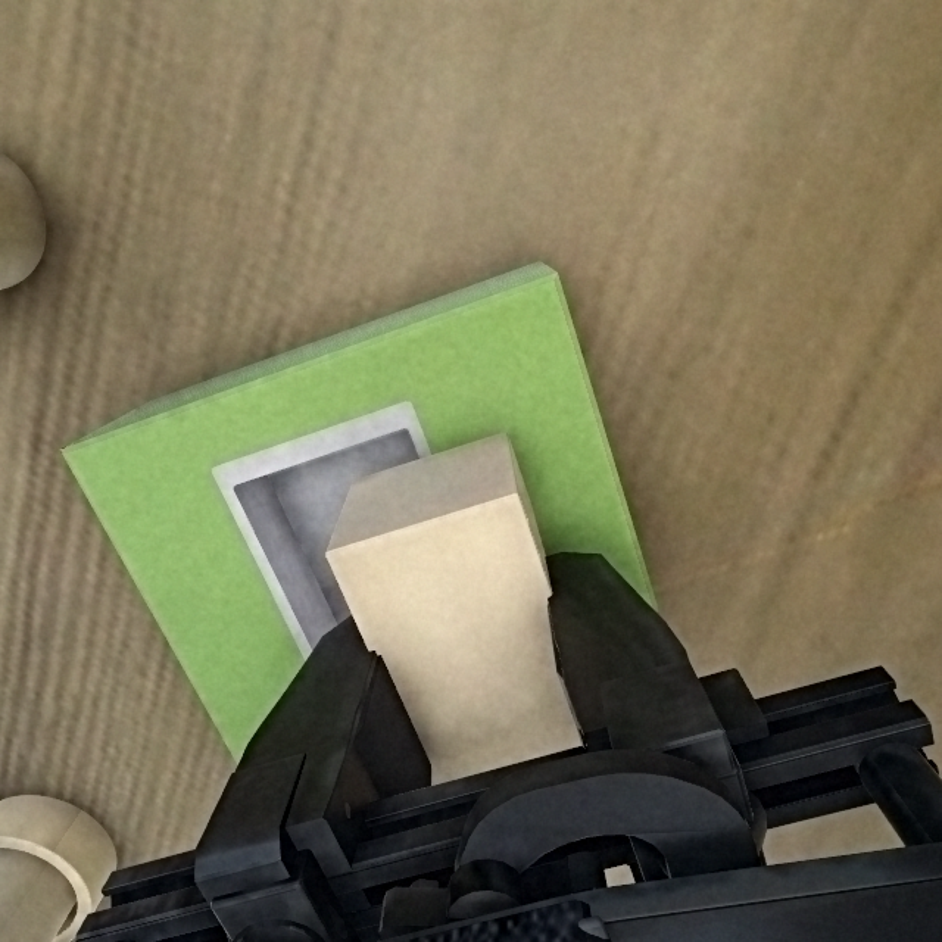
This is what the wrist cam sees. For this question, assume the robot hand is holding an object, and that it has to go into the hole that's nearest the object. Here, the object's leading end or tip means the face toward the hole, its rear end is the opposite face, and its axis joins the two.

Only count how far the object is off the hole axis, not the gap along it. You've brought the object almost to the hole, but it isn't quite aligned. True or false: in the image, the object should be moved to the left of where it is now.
True
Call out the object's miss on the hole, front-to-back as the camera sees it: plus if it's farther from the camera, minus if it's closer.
-6 mm
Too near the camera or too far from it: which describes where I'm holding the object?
Too near the camera.
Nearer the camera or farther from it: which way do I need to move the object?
Farther from it.
